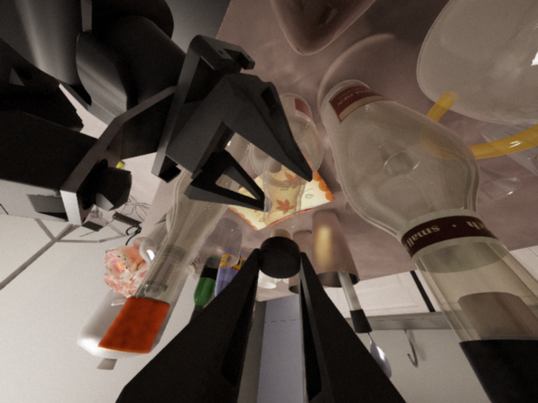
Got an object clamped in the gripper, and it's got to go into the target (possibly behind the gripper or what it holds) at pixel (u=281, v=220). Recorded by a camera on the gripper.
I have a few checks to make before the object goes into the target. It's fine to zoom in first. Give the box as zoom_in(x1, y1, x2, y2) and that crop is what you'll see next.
zoom_in(260, 210, 360, 310)
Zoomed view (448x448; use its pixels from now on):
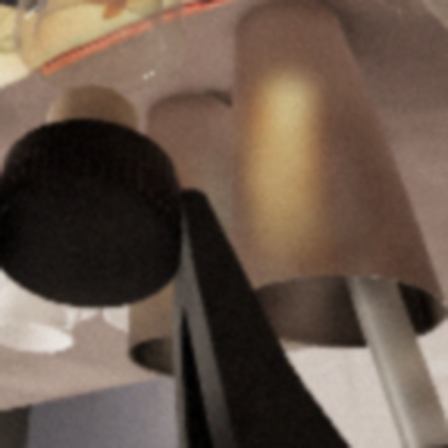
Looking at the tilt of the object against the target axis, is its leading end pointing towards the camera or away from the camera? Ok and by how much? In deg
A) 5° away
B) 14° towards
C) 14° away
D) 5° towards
C
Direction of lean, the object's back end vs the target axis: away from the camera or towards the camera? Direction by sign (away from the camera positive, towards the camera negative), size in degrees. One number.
-14
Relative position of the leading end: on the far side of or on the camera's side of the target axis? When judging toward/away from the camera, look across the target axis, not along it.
Far side
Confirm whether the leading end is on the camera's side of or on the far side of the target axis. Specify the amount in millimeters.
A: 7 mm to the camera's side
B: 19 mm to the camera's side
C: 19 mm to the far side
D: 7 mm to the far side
D
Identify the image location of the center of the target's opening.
[97, 49]
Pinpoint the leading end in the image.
[93, 115]
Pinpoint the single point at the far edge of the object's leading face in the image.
[91, 147]
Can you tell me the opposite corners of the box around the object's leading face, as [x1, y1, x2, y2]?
[49, 82, 137, 147]
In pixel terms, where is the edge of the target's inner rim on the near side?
[100, 6]
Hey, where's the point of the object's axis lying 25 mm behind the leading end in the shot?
[85, 238]
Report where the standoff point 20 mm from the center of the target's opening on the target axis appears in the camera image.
[91, 151]
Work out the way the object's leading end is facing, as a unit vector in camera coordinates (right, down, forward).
[0.11, -0.52, 0.85]
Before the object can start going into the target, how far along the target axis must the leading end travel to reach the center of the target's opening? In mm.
9 mm
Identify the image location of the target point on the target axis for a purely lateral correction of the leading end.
[95, 93]
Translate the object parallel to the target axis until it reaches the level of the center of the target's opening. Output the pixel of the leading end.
[95, 72]
